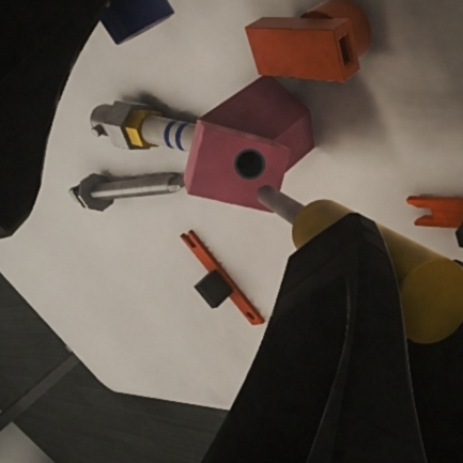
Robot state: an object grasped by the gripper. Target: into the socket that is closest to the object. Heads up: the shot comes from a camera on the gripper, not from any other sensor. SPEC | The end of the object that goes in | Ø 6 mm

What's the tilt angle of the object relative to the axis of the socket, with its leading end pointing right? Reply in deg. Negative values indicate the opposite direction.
-7

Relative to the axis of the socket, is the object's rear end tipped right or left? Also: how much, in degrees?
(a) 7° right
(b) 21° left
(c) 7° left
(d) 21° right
a

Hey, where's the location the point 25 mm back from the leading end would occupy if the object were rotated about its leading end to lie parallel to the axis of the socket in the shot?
(276, 208)

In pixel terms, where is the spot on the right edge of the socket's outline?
(262, 163)

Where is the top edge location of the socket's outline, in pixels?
(249, 151)

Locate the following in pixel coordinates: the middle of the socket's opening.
(249, 164)

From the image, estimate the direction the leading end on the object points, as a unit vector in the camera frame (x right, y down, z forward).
[-0.44, -0.24, 0.86]

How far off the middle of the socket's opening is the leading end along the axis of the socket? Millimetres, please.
Can't tell exactly from nearly end-on: probably 6 to 26 mm. A look from the side would help.

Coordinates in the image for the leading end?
(261, 191)

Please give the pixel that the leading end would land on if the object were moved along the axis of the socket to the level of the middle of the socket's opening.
(256, 186)

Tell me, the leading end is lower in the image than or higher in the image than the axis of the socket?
Lower

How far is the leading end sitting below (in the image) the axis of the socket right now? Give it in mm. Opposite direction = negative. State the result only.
7.3
